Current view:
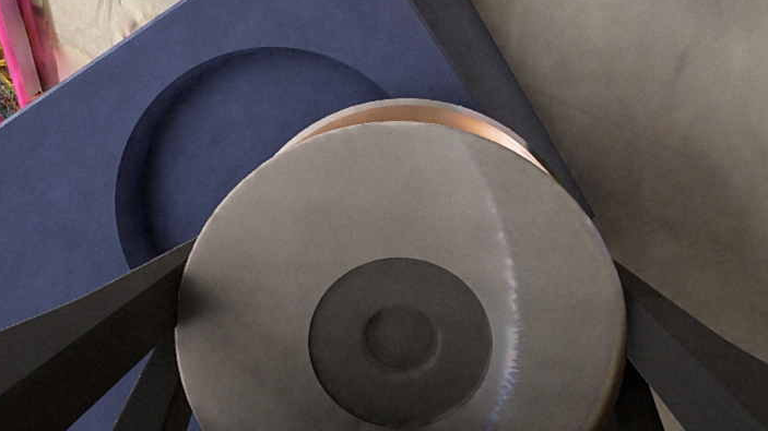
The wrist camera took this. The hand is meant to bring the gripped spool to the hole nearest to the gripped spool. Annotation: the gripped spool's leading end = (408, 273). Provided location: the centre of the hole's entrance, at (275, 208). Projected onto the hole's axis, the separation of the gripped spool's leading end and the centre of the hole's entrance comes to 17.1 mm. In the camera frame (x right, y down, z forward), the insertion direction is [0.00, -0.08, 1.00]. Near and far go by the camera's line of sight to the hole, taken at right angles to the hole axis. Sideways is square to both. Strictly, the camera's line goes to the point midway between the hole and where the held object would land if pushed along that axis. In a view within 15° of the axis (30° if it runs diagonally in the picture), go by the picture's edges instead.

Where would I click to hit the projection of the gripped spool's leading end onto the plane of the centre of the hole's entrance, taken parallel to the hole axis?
(410, 248)
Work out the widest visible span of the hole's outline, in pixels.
323 px
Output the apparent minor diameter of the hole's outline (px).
313 px
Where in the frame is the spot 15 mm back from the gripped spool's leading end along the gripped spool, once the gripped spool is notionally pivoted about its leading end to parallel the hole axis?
(405, 302)
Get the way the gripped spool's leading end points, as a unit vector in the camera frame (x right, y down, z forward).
[0.02, -0.16, 0.99]
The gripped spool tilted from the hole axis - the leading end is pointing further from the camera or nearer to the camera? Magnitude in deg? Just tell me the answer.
nearer, 5°
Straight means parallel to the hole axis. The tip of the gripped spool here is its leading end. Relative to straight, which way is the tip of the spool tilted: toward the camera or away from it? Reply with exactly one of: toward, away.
toward
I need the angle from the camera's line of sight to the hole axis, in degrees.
19°
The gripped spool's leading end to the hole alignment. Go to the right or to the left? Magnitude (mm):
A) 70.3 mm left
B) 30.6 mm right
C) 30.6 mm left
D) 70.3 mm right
C
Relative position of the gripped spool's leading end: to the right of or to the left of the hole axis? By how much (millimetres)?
right, 30.6 mm
